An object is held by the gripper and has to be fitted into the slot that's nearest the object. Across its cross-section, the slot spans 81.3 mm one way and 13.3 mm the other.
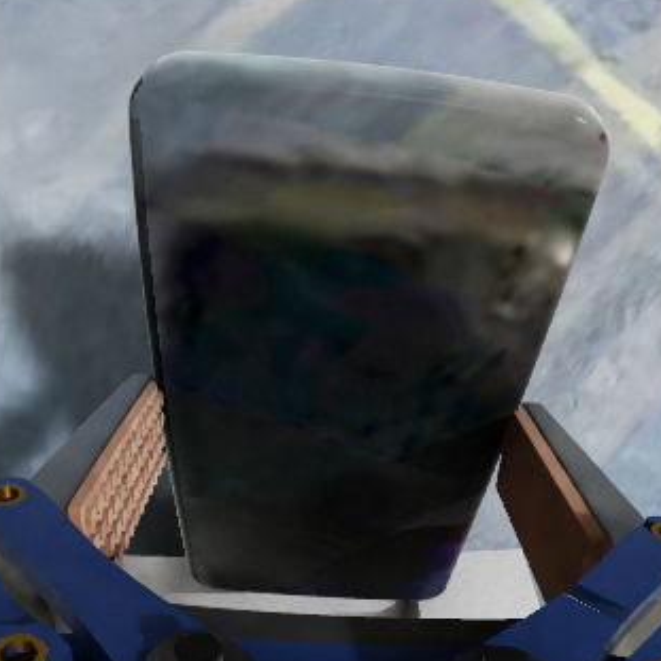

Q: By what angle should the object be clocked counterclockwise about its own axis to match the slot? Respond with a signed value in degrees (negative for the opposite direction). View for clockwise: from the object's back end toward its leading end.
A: 6

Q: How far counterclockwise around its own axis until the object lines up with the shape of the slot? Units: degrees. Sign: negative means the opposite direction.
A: 6
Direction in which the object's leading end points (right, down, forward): [-0.15, 0.70, 0.70]
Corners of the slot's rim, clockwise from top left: (161, 592), (415, 589), (422, 624), (159, 629)
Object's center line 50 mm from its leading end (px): (326, 494)
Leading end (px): (317, 586)
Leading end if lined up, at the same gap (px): (291, 602)

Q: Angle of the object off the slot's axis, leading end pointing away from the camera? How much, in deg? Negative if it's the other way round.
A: 5

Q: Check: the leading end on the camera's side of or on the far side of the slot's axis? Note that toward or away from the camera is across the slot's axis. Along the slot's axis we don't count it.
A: Far side

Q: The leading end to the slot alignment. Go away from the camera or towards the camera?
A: Towards

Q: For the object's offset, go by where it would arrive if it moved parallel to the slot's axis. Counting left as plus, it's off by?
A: -8 mm
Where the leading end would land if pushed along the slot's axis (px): (316, 596)
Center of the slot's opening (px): (290, 611)
